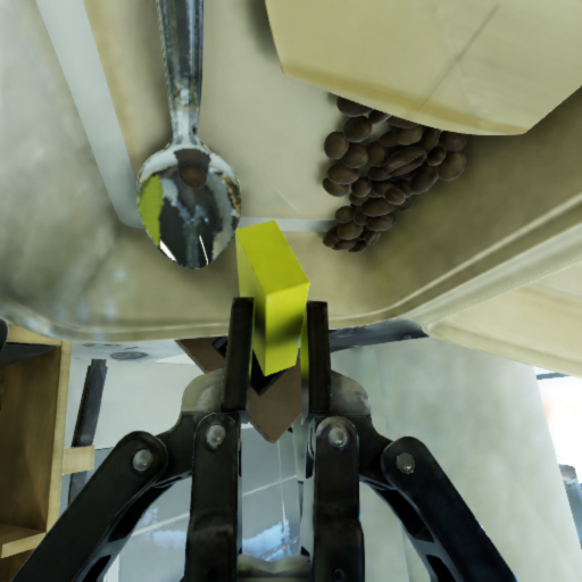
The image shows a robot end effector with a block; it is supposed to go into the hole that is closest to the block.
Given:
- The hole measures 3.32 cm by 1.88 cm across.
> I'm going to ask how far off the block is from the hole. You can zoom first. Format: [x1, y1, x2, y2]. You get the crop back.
[180, 220, 400, 440]
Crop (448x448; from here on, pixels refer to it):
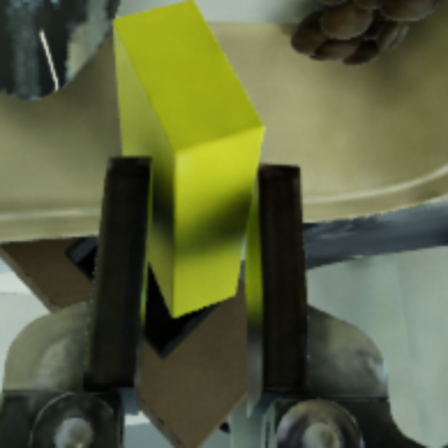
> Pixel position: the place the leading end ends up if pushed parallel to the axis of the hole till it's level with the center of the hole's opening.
(163, 271)
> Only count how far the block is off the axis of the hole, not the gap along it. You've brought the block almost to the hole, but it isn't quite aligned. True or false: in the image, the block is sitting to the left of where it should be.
False
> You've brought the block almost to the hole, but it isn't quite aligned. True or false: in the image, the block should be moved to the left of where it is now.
True
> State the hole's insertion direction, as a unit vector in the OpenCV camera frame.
[-0.19, 0.32, 0.93]
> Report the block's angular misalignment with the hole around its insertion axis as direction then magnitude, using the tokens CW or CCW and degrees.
CW 24
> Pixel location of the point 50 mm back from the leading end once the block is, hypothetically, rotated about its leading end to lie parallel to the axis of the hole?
(222, 188)
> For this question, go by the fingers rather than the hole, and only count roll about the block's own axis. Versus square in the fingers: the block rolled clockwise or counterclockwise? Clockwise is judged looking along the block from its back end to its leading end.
counterclockwise
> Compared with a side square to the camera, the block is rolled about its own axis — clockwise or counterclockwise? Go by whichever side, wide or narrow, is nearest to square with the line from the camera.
counterclockwise
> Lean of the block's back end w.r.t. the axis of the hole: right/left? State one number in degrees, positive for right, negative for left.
-7
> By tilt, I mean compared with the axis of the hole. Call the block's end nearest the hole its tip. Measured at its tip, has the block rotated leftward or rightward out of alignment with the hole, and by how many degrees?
Rightward, 7°
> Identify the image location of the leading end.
(179, 249)
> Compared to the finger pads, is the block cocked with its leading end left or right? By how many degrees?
0°
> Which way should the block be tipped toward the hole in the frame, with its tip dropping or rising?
rising
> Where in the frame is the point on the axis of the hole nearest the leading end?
(155, 255)
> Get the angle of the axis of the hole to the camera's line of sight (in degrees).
10°
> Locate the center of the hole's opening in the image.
(143, 277)
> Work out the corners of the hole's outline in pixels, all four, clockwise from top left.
(69, 254), (125, 204), (215, 299), (161, 353)
